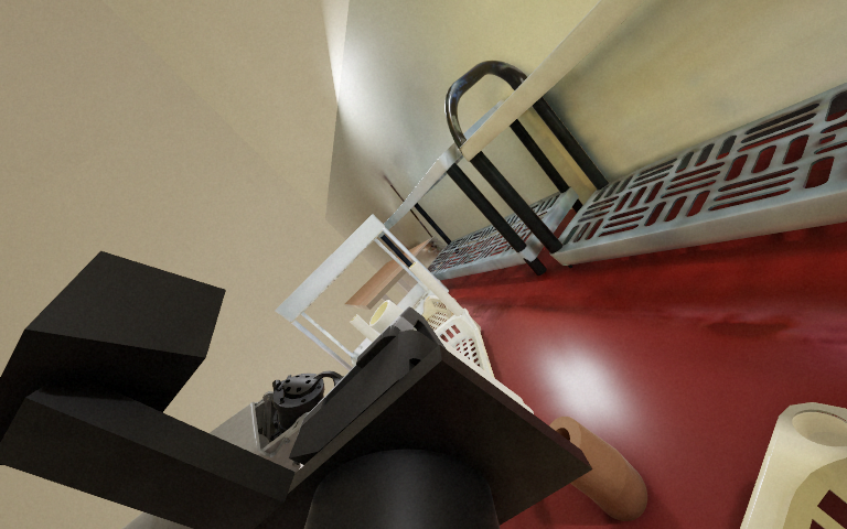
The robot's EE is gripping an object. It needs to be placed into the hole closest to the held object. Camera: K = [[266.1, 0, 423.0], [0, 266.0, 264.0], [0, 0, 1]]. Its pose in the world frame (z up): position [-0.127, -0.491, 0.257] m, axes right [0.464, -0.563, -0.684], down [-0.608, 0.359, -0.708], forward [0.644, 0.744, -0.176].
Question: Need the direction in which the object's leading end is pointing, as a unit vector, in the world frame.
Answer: [0.15, 0.00, -0.99]

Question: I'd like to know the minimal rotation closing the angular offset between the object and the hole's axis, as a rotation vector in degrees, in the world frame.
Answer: [-17, 8, -3]

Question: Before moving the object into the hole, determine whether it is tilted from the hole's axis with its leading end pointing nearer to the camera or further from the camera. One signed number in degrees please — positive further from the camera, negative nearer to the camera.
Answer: 19

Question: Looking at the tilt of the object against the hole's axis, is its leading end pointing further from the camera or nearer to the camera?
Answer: Further

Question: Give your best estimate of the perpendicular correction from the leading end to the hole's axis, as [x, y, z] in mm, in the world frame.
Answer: [-1.1, -2.3, 0.7]

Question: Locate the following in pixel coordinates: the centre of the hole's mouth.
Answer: (559, 441)

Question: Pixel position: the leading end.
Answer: (525, 417)

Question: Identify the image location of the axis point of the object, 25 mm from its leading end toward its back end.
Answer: (504, 401)

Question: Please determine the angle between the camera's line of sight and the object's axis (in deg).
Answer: 42 deg

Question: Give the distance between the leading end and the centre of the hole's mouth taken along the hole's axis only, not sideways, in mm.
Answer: 29.2 mm

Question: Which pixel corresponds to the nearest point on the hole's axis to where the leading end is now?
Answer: (527, 418)

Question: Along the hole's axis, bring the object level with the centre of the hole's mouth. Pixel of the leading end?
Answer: (557, 440)
